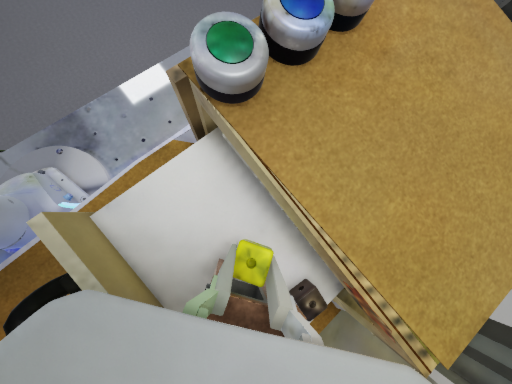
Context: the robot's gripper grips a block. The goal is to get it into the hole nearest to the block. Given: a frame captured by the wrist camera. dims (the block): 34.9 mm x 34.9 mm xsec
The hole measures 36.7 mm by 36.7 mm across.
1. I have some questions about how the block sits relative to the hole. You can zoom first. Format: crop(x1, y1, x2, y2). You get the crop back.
crop(180, 230, 280, 330)
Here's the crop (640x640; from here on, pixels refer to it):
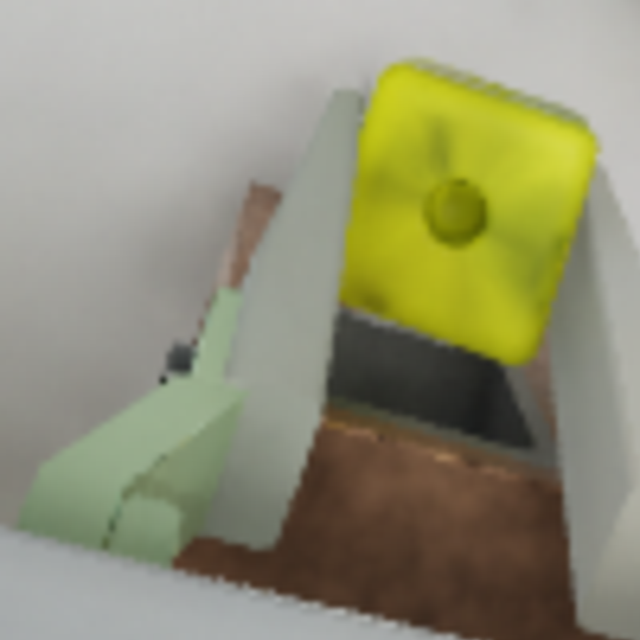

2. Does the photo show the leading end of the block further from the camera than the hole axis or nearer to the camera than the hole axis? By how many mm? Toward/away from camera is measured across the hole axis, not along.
Can't tell exactly from this view: probably between 4.0 mm nearer and 9.0 mm further. A closer look or another angle would help.

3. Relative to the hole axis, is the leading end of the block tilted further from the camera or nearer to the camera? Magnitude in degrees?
1.2° nearer

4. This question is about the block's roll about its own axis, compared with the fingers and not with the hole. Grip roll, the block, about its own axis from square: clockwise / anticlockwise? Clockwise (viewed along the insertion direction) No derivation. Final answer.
clockwise

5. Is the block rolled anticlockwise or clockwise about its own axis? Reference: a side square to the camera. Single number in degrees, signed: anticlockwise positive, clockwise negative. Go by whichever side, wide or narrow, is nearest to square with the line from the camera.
0.2

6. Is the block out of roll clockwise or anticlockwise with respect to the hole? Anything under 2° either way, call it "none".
clockwise

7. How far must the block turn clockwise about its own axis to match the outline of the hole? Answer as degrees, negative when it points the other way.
-10.9
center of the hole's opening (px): [407, 371]
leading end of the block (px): [425, 307]
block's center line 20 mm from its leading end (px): [466, 180]
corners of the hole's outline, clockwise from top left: [294, 300], [499, 360], [540, 455], [292, 384]
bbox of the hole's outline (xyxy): [292, 300, 540, 455]
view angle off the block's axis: 76.5°
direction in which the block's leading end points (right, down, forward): [-0.32, 0.93, -0.18]
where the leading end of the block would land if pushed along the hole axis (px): [405, 370]
